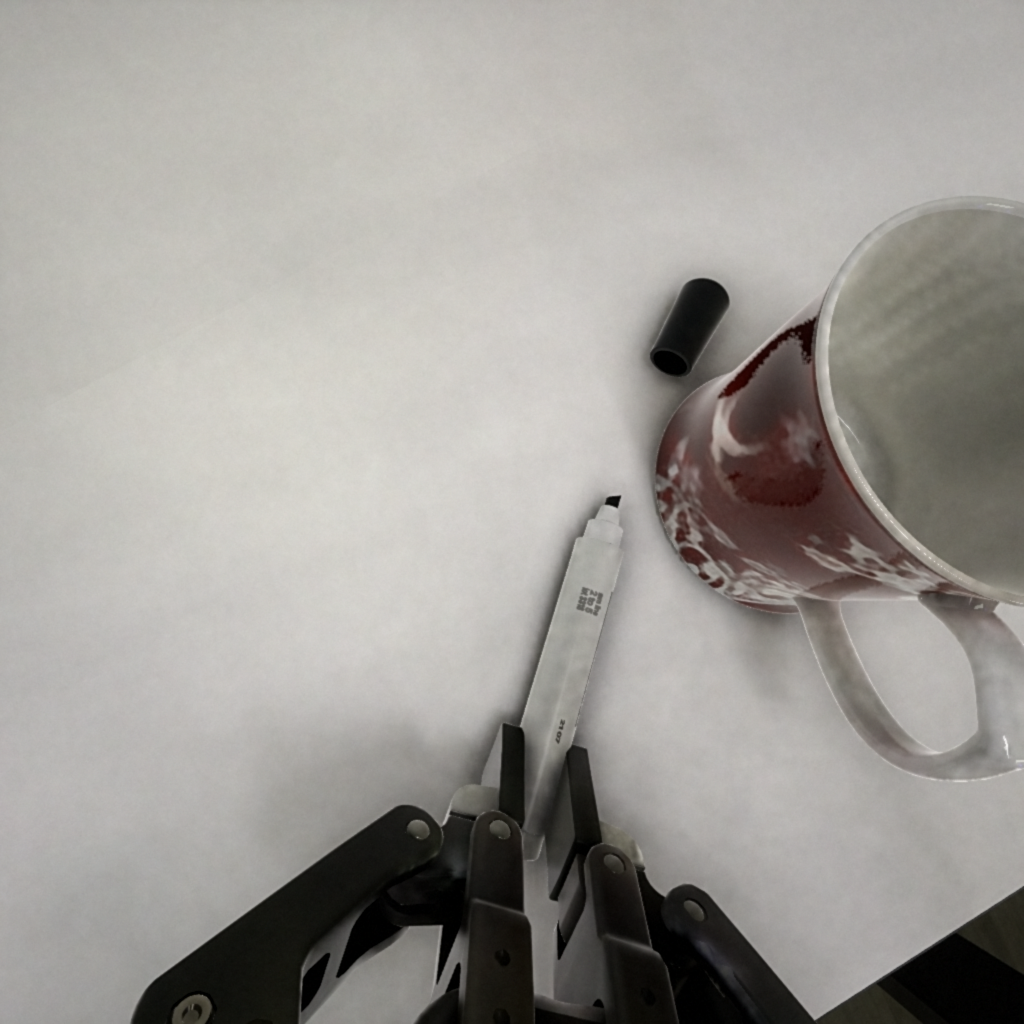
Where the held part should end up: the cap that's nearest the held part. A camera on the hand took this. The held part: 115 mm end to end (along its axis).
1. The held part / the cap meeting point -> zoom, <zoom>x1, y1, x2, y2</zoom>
<zoom>400, 270, 730, 600</zoom>
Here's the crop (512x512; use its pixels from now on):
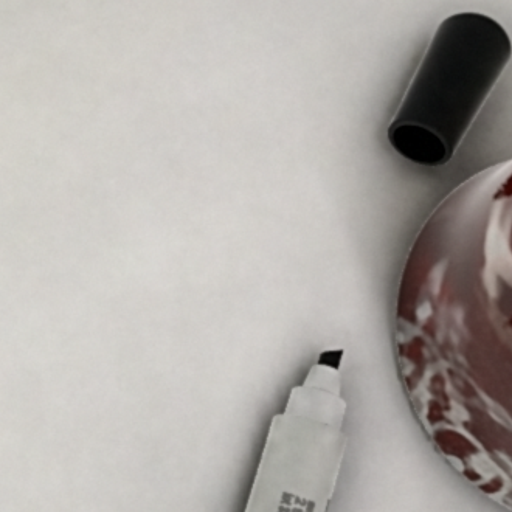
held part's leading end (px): [335, 348]
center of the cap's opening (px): [418, 143]
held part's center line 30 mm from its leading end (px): [299, 474]
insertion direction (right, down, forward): [0.50, -0.84, 0.21]
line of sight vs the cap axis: 57°
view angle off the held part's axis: 71°
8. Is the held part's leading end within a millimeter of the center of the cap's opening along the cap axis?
no
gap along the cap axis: 54.7 mm
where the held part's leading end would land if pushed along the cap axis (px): [440, 157]
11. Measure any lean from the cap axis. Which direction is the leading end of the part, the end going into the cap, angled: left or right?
left
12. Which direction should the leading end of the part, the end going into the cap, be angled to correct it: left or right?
right
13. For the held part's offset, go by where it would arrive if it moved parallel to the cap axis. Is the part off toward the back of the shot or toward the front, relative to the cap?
Toward the back
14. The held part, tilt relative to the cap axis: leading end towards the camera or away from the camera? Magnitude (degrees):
away, 1°
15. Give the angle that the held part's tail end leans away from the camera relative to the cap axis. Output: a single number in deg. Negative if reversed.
-1
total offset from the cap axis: 6.1 mm
